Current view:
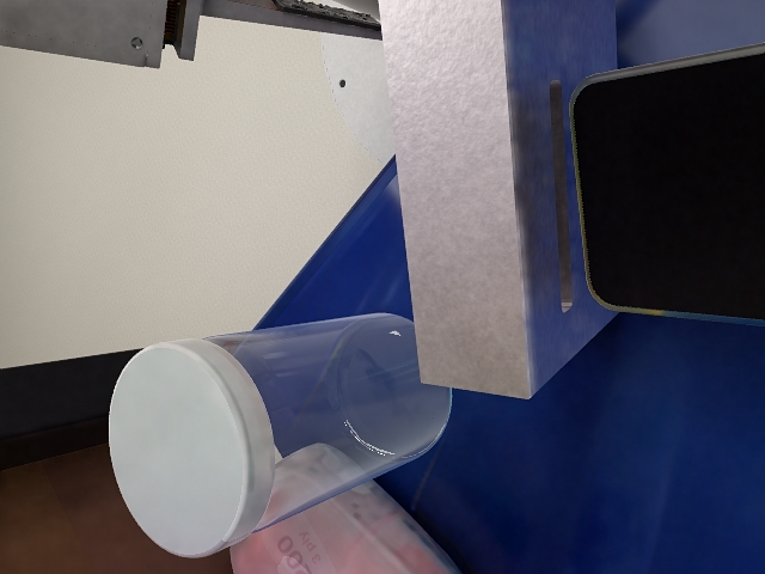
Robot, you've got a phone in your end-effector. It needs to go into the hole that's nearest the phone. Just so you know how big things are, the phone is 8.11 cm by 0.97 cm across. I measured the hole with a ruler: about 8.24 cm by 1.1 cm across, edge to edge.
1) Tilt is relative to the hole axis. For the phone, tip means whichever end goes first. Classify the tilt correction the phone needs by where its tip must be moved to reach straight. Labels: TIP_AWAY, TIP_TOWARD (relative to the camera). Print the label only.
TIP_TOWARD
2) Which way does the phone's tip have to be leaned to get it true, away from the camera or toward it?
Toward
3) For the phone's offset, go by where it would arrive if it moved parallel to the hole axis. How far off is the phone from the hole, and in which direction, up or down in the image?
1 mm up
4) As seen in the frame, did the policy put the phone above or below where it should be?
Above
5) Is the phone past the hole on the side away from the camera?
Yes
